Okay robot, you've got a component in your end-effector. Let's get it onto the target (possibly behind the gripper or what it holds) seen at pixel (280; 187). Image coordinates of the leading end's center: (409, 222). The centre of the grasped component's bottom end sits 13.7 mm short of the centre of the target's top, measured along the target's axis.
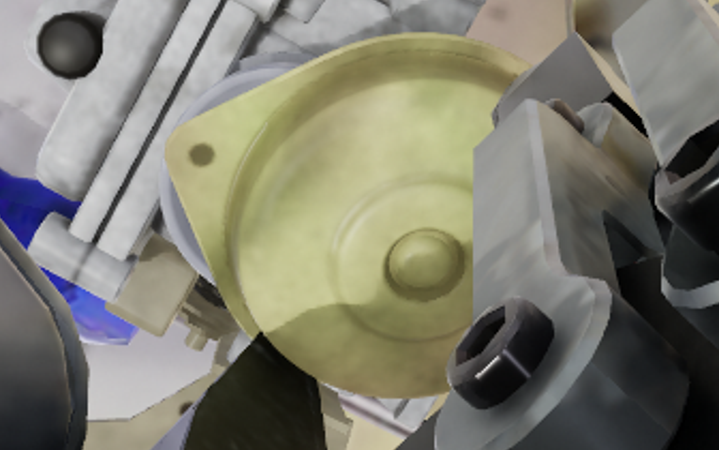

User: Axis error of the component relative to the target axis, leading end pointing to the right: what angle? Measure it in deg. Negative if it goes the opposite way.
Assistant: -9
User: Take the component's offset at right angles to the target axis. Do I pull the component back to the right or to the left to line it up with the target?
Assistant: left
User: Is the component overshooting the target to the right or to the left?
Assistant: right
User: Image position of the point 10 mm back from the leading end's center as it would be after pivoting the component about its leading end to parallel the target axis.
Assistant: (410, 236)
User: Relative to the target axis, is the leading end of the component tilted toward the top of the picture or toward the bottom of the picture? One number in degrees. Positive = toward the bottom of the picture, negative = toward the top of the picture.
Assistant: -17
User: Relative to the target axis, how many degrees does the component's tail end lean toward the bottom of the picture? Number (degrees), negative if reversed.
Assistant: 17
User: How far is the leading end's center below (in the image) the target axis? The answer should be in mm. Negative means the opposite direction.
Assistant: 3
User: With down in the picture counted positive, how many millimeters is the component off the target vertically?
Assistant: 3 mm
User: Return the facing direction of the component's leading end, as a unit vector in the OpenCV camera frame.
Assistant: [-0.18, -0.41, 0.89]
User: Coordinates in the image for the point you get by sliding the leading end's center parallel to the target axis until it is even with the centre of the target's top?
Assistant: (407, 205)
